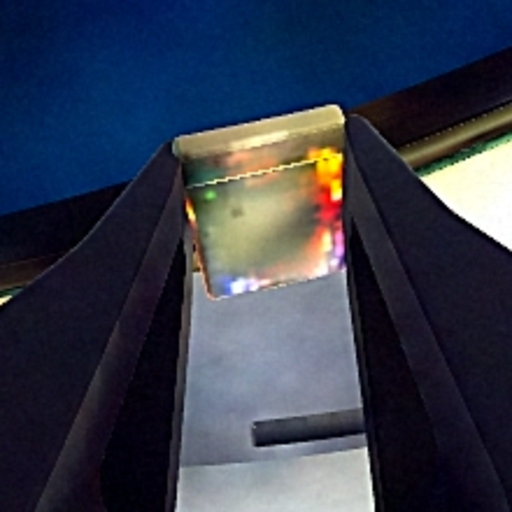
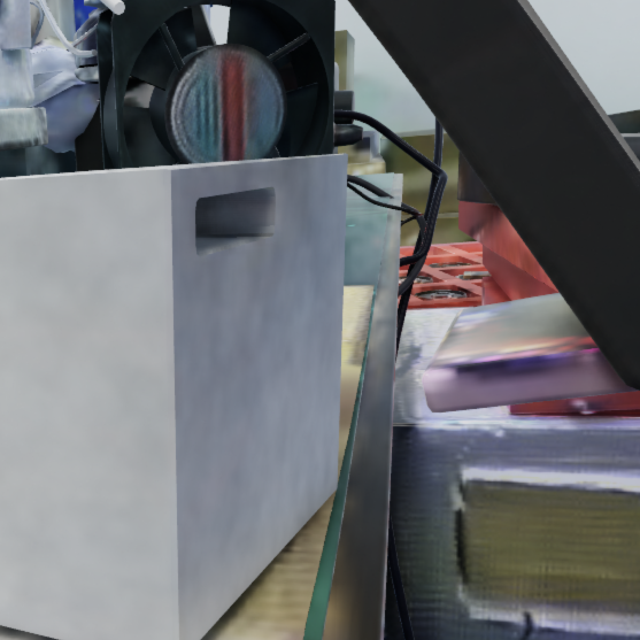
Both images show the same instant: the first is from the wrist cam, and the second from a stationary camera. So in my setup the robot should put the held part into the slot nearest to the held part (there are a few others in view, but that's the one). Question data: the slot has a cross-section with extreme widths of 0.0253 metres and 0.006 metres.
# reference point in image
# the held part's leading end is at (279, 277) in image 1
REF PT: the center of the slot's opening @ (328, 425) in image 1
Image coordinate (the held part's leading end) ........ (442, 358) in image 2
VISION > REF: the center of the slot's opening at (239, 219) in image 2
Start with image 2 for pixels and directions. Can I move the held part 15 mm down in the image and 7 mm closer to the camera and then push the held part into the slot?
Not yet. That move goes the wrong way. Swing the held part's tail end 12° down in the image and 2° farther from the camera, pivoting on its leading end. Roll it 8° clockwise, as seen from its tail end. Shift the held part 15 mm up in the image and 7 mm closer to the camera. Then push it straight in.
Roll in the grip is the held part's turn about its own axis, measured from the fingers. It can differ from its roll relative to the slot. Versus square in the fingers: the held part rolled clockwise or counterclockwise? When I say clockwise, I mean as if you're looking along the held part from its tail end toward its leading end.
counterclockwise
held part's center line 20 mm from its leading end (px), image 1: (267, 195)
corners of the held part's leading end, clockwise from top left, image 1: (205, 282), (346, 251), (353, 270), (209, 303)
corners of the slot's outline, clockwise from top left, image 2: (195, 198), (275, 186), (274, 235), (195, 257)
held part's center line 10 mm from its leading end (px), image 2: (545, 343)
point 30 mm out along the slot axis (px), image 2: (540, 208)
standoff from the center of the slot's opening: 21 mm
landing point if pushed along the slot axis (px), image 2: (253, 350)
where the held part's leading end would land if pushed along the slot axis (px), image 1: (291, 364)
